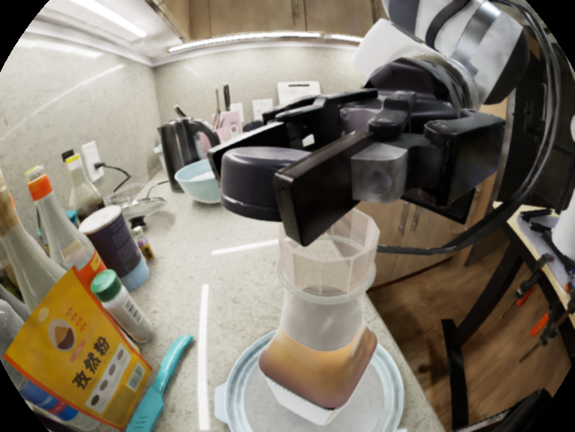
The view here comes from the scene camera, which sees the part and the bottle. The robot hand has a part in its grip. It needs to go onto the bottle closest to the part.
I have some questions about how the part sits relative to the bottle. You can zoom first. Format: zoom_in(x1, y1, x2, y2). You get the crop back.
zoom_in(180, 10, 490, 320)
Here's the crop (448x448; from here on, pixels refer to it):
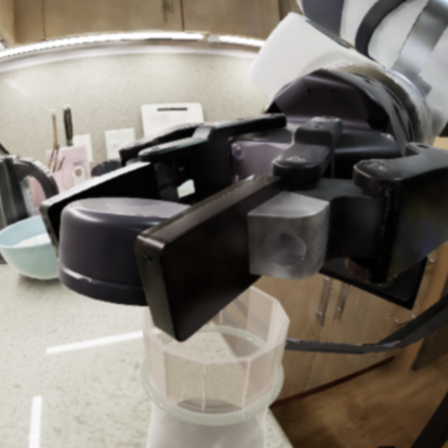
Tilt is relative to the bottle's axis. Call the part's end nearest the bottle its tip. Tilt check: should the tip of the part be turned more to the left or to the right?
right
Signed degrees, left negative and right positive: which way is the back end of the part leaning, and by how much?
+9°
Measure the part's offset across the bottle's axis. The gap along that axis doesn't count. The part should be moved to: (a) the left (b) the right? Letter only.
b
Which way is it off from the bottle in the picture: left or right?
Left
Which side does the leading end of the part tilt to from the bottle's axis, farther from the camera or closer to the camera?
Closer
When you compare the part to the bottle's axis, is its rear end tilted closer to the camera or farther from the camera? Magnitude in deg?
7° farther
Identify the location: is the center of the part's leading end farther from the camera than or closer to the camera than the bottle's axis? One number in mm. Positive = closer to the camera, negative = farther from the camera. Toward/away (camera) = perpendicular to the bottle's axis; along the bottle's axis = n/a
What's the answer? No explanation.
-11
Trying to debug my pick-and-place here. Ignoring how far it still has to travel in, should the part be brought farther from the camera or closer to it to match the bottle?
Closer
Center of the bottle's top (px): (215, 314)
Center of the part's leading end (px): (138, 273)
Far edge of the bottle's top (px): (207, 279)
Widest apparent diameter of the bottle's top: 146 px
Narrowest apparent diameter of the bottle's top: 84 px
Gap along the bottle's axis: 6 mm
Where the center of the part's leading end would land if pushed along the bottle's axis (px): (140, 295)
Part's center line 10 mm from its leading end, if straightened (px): (134, 237)
